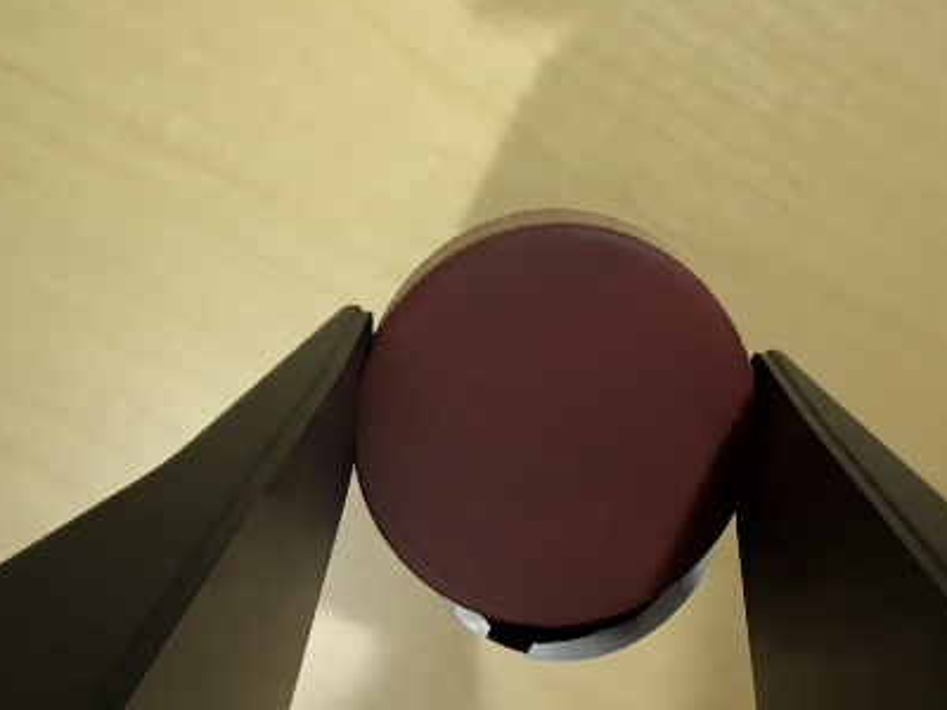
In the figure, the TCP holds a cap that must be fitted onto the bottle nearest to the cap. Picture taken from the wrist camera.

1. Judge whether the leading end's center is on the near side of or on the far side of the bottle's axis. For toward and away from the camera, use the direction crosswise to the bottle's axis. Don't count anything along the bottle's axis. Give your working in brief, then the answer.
Leading end at [554, 395], bottle at [571, 517]
Gap along the axis ≈ 8.3 mm
Pushed straight on, it lands at [550, 371]
Its miss has a component of 147.5 px to the near side
Scale that way ≈ 8.2 px/mm
Offset = 147.5 / 8.2 = 18.0 mm
So: near side
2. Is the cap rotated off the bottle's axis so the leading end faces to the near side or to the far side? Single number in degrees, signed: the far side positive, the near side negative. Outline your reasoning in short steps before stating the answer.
If it were straight, the cap would be seen about 19° from end-on
It's seen about 16° from end-on
Its tail end leans 19 - 16 = 3° to the near side, so its leading end points to the far side
So: 3
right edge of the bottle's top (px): [721, 488]
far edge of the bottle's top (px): [593, 660]
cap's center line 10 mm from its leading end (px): [559, 423]
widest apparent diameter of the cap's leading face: 379 px
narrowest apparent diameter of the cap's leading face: 365 px
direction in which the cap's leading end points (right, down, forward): [-0.11, -0.03, 0.99]
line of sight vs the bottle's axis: 26°
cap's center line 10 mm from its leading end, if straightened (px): [559, 429]
